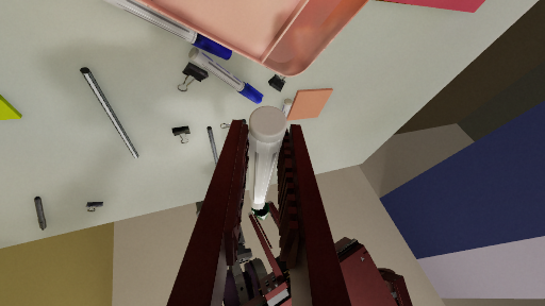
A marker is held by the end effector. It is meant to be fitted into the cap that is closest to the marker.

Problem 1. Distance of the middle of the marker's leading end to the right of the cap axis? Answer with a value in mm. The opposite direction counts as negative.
-2.4

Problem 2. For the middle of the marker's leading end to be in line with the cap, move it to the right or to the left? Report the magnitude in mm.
Right, 2.4 mm

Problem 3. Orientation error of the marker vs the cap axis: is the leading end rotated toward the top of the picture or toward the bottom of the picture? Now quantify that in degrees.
Down, 2.0 degrees

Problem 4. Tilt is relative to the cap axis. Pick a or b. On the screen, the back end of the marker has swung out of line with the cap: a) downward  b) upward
b

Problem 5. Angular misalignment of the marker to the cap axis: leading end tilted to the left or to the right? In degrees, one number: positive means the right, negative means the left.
-4.5

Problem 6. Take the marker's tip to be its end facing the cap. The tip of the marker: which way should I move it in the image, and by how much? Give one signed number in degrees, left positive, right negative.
-4.5°

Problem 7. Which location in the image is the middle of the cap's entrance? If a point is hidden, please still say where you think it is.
(261, 208)

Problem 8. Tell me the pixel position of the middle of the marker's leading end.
(257, 202)

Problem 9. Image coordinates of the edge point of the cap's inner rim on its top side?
(261, 201)

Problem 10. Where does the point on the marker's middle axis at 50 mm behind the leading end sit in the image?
(259, 184)

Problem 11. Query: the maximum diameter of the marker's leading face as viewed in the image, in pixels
16 px

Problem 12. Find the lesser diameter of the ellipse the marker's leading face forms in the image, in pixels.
15 px

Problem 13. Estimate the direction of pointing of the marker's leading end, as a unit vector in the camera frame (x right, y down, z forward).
[-0.10, 0.44, 0.89]

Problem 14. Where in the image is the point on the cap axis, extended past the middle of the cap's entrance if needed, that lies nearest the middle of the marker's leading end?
(260, 202)

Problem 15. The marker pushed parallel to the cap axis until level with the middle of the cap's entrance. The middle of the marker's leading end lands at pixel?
(258, 208)
